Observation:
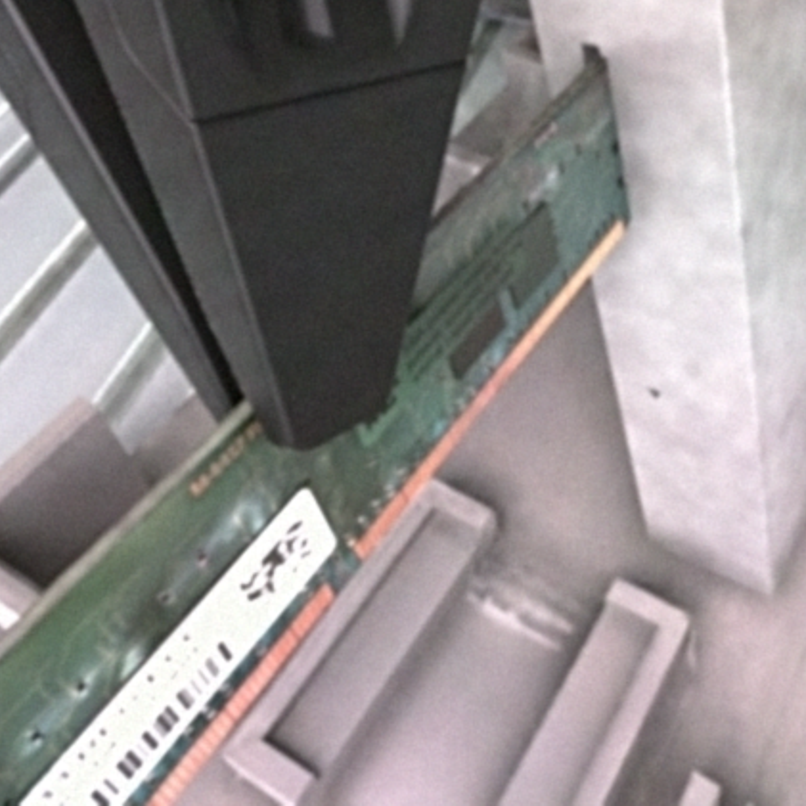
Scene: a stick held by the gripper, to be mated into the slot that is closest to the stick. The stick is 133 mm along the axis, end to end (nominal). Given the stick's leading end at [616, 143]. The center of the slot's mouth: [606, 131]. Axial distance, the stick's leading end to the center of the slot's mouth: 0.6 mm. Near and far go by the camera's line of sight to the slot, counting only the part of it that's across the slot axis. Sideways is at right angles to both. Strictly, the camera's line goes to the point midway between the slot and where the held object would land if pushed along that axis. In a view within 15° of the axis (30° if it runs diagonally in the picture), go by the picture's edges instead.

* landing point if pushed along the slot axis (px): [618, 140]
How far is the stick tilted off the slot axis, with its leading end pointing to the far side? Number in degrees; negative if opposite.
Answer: 1
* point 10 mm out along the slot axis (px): [569, 175]
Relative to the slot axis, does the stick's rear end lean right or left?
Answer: left
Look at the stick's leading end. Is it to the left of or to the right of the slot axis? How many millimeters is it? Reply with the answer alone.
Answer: right, 2.2 mm
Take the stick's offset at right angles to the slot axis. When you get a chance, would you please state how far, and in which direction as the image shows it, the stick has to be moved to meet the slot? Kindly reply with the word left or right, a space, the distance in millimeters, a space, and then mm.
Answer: left 2.2 mm
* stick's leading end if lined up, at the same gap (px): [604, 134]
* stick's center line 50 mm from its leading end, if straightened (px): [386, 422]
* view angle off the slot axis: 52°
